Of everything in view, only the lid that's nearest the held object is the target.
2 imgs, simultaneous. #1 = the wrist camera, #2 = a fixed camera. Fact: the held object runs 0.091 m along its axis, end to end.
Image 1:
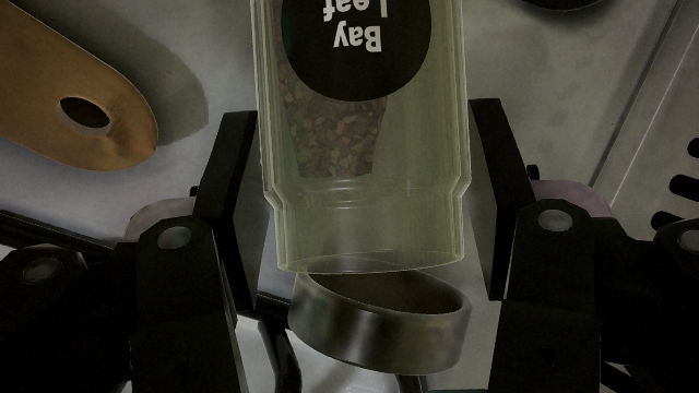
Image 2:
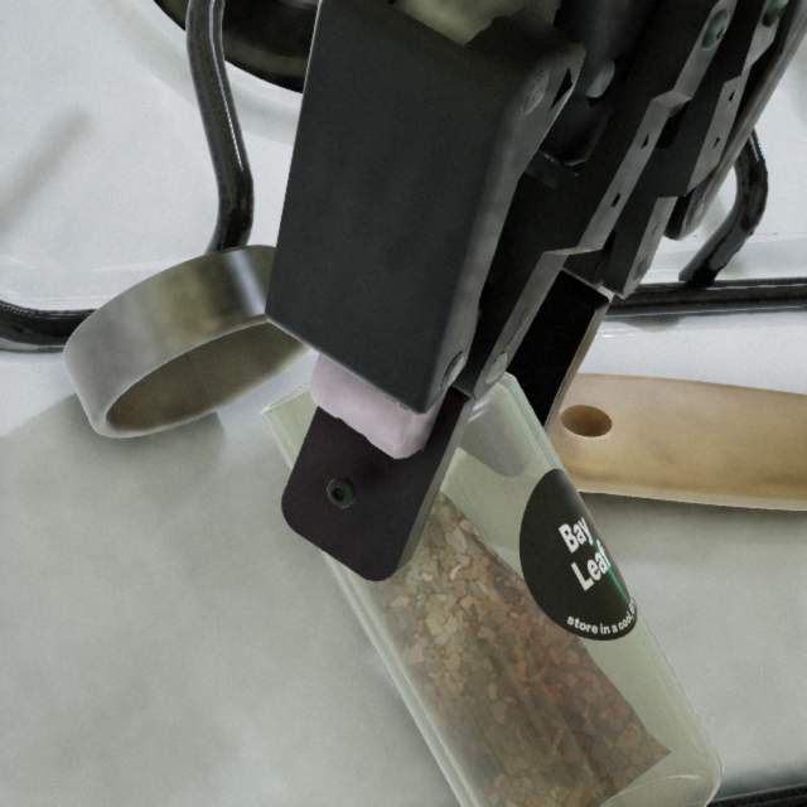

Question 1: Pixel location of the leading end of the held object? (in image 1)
(370, 261)
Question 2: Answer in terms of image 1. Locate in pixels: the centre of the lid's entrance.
(385, 283)
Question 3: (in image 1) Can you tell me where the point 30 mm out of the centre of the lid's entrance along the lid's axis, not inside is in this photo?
(411, 163)
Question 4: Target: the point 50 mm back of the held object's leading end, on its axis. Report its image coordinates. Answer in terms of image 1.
(355, 16)
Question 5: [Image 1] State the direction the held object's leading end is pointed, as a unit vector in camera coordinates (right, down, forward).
[0.06, 1.00, 0.02]
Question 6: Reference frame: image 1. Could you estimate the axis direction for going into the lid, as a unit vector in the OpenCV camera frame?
[-0.20, 0.97, 0.17]
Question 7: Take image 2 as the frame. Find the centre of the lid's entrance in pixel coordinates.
(210, 378)
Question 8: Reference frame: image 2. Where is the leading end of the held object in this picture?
(359, 357)
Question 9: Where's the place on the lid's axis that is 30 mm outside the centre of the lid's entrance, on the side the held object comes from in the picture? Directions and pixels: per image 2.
(284, 532)
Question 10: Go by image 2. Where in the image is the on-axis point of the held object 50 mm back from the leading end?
(502, 618)
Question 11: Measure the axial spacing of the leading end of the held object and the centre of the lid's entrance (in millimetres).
11.3 mm
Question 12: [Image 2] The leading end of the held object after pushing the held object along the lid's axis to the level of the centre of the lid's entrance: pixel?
(330, 299)
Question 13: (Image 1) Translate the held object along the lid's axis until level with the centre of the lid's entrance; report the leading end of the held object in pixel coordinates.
(359, 313)
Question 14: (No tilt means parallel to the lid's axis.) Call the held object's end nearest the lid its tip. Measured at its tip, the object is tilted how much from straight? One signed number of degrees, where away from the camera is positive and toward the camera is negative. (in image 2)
-17°
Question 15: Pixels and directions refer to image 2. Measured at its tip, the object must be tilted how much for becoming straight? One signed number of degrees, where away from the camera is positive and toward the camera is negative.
+17°
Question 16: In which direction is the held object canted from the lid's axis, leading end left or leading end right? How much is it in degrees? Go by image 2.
left, 3 degrees
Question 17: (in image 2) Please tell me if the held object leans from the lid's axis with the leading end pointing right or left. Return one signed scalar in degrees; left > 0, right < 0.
+3
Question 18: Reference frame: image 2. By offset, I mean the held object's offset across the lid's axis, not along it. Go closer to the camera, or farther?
Farther.
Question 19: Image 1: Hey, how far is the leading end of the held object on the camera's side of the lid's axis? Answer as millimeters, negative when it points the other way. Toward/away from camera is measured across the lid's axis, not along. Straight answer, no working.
+26.3
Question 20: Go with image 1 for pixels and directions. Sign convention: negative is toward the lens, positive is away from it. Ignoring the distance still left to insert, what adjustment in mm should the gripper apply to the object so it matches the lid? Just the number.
26.3
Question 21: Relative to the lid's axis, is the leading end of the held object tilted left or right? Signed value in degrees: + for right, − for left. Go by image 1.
+16
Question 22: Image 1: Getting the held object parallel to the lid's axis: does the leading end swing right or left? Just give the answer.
left
